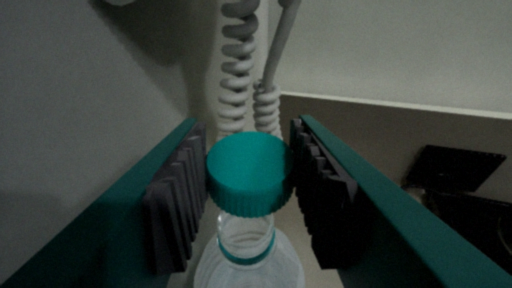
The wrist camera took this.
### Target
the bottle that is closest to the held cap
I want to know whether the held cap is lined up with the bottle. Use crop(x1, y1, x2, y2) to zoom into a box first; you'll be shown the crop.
crop(150, 108, 330, 288)
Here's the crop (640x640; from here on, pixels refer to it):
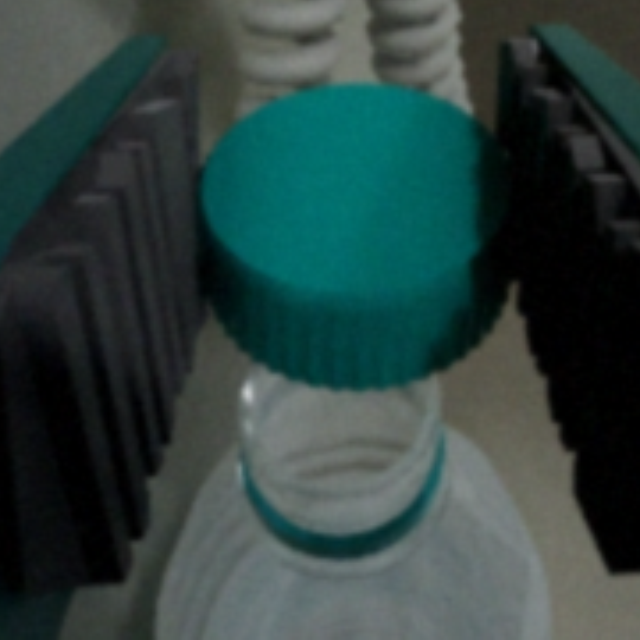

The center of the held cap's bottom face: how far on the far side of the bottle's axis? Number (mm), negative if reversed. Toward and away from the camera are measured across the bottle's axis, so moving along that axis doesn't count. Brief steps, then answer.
Lower end at (359, 256), bottle at (339, 395)
Gap along the axis ≈ 33.3 mm
Pushed straight on, it lands at (366, 429)
Its miss has a component of 36.3 px towards the camera
Scale that way ≈ 6.72 px/mm
Offset = 36.3 / 6.72 = 5.4 mm
Final answer: -5.4

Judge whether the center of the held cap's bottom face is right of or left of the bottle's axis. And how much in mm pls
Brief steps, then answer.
Lower end at (359, 256), bottle at (339, 395)
Gap along the axis ≈ 33.3 mm
Pushed straight on, it lands at (366, 429)
Its miss has a component of 24.9 px right
Scale that way ≈ 7.41 px/mm
Offset = 24.9 / 7.41 = 3.4 mm
Final answer: right, 3.4 mm
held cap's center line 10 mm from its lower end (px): (357, 186)
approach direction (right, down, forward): [0.01, 0.79, 0.61]
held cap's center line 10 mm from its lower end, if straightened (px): (356, 185)
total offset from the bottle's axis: 6.4 mm
